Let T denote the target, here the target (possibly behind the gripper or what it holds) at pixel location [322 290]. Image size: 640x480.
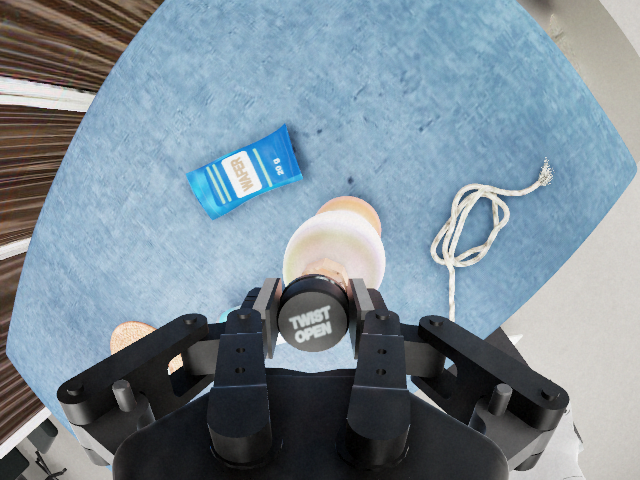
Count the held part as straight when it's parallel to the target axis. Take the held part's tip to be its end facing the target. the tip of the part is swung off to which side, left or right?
left
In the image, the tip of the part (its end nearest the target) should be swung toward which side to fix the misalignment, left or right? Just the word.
right
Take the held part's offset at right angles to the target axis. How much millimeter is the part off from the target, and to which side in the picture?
1.1 mm to the left
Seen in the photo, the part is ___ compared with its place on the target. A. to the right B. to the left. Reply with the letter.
B
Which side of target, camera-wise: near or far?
Far.
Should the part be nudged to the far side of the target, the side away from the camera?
No
